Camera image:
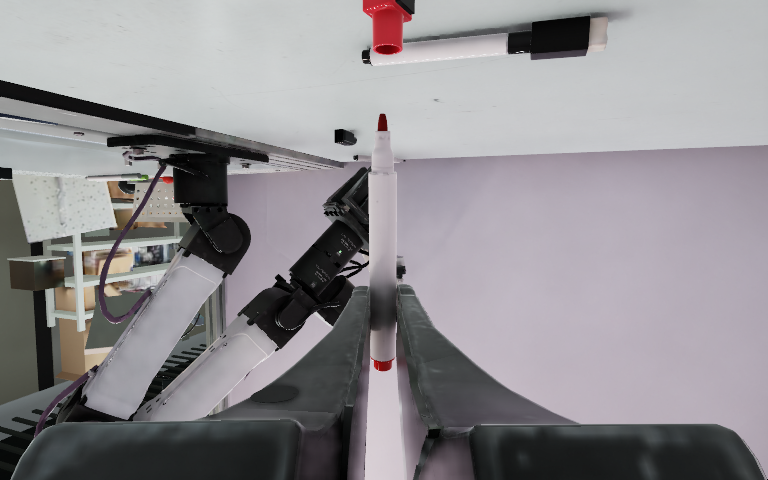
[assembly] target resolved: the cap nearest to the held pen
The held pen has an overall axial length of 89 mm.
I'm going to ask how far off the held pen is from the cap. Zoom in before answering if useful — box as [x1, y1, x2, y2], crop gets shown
[320, 10, 540, 230]
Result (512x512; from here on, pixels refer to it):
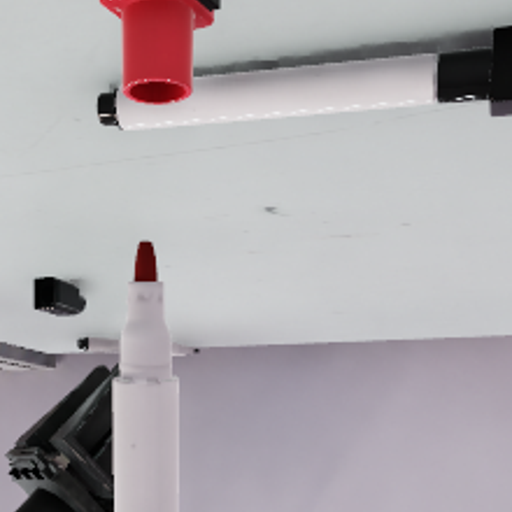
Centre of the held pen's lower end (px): [145, 240]
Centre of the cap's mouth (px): [157, 92]
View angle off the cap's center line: 70°
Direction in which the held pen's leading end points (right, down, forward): [0.00, -0.96, -0.28]
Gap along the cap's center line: 19.1 mm
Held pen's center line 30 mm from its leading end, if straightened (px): [145, 467]
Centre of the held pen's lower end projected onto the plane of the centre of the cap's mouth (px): [145, 92]
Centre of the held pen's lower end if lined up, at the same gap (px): [157, 240]

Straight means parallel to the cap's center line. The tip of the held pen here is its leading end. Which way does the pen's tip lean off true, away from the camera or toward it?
Toward

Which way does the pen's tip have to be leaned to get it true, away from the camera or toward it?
Away
